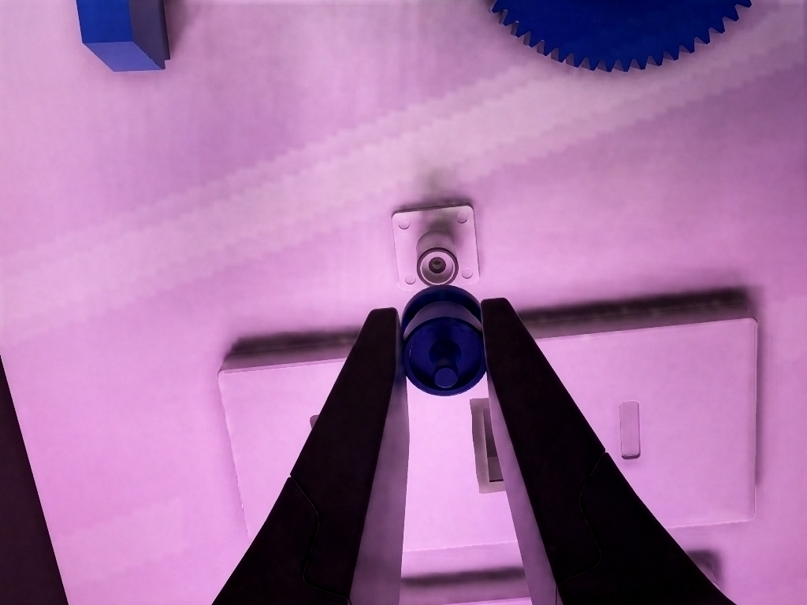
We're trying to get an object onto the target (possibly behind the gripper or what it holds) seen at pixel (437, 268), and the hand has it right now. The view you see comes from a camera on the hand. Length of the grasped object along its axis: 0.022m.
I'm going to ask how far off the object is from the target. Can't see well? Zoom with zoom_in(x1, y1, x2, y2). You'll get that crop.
zoom_in(340, 230, 540, 430)
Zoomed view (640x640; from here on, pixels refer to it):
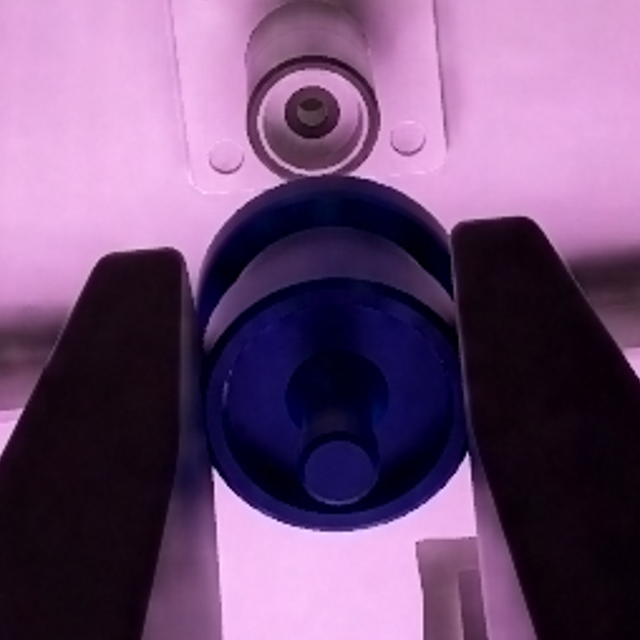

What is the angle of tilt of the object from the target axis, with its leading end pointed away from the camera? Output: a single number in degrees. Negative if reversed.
-1.3

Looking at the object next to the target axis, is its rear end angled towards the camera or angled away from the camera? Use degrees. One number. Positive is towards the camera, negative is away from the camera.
-1.3

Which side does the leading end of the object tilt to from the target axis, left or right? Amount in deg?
0.8° right

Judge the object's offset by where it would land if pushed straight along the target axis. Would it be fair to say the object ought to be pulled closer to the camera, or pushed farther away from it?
pulled

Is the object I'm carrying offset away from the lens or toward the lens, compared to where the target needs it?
It's offset away from the lens.
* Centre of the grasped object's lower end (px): [331, 298]
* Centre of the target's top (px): [313, 123]
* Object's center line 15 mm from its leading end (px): [337, 409]
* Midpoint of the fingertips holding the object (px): [309, 302]
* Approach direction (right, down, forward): [0.01, -0.32, 0.95]
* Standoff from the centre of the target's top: 26.6 mm
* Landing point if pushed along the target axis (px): [319, 154]
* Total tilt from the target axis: 1.5°
